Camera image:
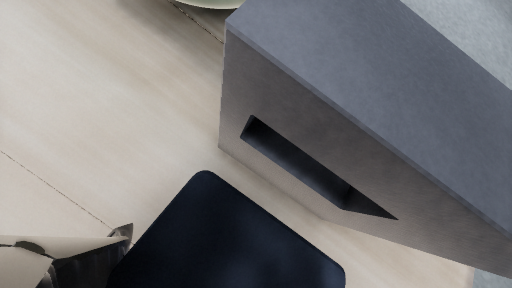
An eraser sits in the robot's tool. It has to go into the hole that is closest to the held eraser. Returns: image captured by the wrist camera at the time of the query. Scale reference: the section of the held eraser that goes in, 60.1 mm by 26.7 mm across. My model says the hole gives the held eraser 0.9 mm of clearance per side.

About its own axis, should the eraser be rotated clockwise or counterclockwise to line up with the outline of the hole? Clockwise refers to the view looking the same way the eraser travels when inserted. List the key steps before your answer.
Across its leading end, its midline runs from (205,167) to (322,251)
Matched to the hole, that would run from (206,167) to (326,254)
So it's rolled about 4° clockwise
Answer: Counterclockwise
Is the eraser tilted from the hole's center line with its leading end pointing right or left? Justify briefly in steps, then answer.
Leading end at (267,211)
20 mm back along its center line: (235,264)
If it were straight, that would be at (236,266)
The difference has a component of 2.1 px left
At about 3.11 px/mm, that's 2.1 / 3.11 = 0.7 mm
Its tail end leans asin(0.7 / 20) = 2° that way, so its leading end points right
Answer: Right
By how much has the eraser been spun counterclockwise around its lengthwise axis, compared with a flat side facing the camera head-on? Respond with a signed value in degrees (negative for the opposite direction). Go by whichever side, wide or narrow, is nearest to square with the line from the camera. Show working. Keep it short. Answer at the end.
Across its leading end, its midline runs from (205,167) to (322,251)
Square to the camera, that would run from (210,171) to (338,262)
So it's rolled about 23° clockwise
Answer: -23
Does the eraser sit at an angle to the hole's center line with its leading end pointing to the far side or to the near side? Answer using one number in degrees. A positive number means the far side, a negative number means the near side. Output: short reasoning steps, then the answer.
Leading end at (267,211)
20 mm back along its center line: (235,264)
If it were straight, that would be at (236,266)
The difference has a component of 0.5 px to the far side
At about 0.85 px/mm, that's 0.5 / 0.85 = 0.6 mm
Its tail end leans asin(0.6 / 20) = 2° that way, so its leading end points to the near side
Answer: -2
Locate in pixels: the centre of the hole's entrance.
(306,172)
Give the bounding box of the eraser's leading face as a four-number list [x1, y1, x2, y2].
[205, 166, 349, 270]
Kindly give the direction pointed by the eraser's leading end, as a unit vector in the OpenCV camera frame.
[0.56, -0.78, 0.29]
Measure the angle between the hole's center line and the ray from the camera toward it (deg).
71°
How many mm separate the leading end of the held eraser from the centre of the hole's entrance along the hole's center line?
21.4 mm
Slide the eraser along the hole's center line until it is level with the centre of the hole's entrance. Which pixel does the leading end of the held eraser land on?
(293,164)
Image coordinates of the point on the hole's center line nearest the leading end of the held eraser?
(280,220)
